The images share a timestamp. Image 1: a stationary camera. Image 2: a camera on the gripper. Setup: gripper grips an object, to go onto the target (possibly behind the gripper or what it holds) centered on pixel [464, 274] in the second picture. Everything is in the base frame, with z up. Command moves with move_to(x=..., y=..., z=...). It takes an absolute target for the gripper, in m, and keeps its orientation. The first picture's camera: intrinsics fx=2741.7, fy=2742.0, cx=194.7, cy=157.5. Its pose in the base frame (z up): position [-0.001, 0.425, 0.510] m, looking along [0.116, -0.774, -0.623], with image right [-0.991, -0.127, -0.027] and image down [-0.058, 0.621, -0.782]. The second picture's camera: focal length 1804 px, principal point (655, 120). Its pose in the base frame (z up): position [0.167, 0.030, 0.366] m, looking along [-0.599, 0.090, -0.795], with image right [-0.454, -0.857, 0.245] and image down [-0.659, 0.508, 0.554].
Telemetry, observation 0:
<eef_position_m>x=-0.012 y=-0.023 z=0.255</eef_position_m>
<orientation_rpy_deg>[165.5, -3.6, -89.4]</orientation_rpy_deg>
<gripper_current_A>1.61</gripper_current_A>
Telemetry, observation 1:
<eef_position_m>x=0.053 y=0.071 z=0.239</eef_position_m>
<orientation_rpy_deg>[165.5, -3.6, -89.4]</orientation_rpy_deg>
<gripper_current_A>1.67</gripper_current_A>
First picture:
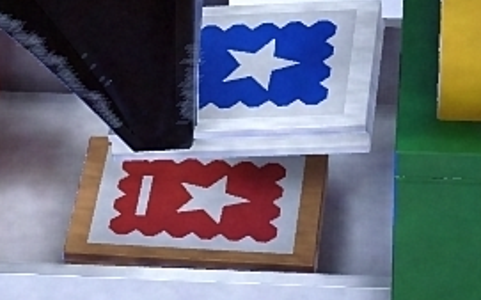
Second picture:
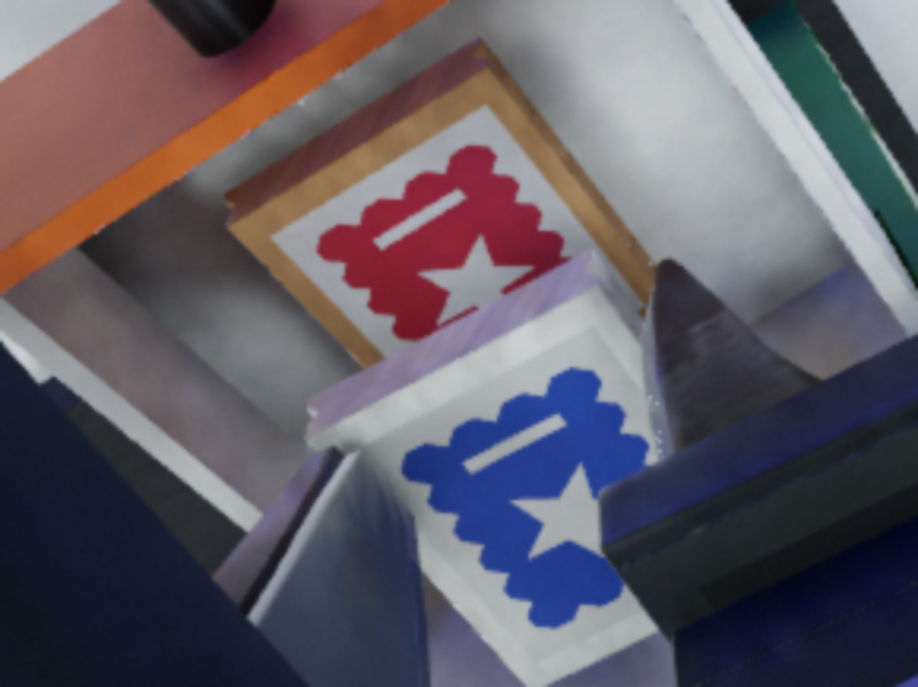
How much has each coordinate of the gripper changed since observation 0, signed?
x=0.065 y=0.094 z=-0.016

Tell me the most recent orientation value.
[165.5, -3.6, -89.4]

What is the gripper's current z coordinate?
0.239

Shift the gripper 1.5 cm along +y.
move_to(x=0.053, y=0.086, z=0.239)

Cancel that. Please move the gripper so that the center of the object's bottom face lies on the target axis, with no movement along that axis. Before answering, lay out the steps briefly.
Now at x=0.053 y=0.071 z=0.239
Move by x=0.009 y=0.001 z=0.000
x: 0.053 + 0.009 = 0.062
y: 0.071 + 0.001 = 0.072
z: 0.239 + 0.000 = 0.239
Answer: move_to(x=0.062, y=0.072, z=0.239)
